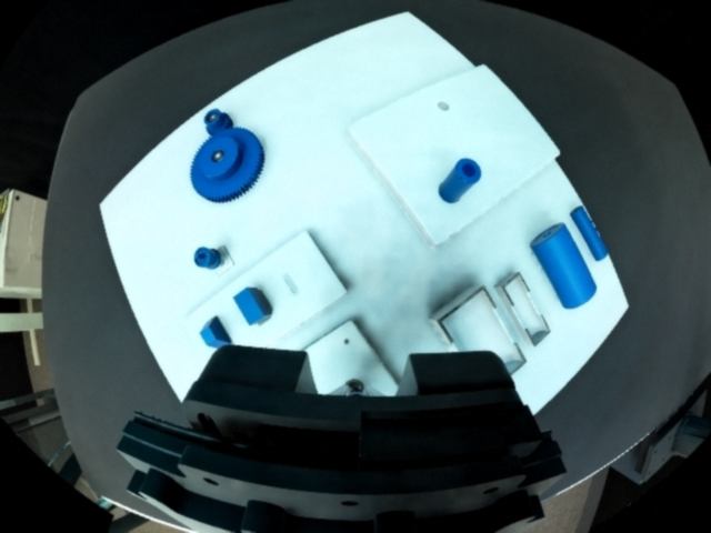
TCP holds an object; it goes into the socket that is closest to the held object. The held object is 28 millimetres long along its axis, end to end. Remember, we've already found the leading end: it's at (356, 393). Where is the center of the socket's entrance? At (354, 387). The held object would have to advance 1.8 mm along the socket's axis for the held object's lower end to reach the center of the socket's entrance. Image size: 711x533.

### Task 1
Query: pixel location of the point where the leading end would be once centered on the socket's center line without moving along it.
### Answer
(353, 388)
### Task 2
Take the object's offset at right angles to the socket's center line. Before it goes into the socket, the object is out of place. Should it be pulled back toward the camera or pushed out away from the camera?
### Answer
Pulled back
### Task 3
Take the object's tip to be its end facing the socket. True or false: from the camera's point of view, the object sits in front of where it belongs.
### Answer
False
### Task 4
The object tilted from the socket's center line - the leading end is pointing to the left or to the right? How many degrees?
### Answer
Can't tell exactly from this view: somewhere between 6° left and 30° right. A closer look or another angle would help.
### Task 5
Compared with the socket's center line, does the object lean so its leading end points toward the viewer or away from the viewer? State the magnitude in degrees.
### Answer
Unclear from this view: somewhere between 17° toward and 23° away. I'd look again from closer, or from another side.
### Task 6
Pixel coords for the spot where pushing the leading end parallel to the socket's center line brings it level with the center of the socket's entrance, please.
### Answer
(356, 392)
